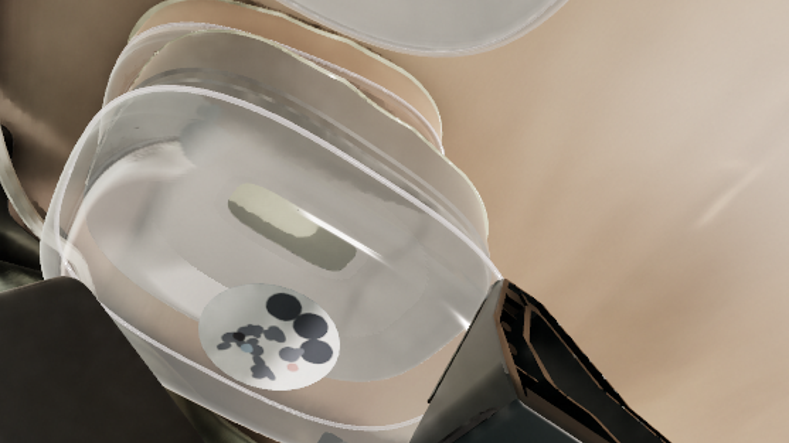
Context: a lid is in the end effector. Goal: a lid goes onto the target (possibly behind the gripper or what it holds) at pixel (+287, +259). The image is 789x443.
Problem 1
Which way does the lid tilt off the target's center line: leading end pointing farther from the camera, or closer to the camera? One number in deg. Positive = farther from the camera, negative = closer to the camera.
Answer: 2

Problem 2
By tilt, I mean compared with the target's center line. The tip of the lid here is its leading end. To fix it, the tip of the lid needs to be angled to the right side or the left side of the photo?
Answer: It needs to be angled to the left side.

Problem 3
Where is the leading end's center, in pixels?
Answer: x=281, y=289

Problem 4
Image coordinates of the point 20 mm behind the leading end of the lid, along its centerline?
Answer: x=269, y=334

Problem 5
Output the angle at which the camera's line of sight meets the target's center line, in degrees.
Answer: 38°

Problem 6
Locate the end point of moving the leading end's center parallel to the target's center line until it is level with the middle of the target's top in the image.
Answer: x=287, y=255

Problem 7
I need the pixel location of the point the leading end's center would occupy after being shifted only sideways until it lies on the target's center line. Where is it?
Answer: x=281, y=293
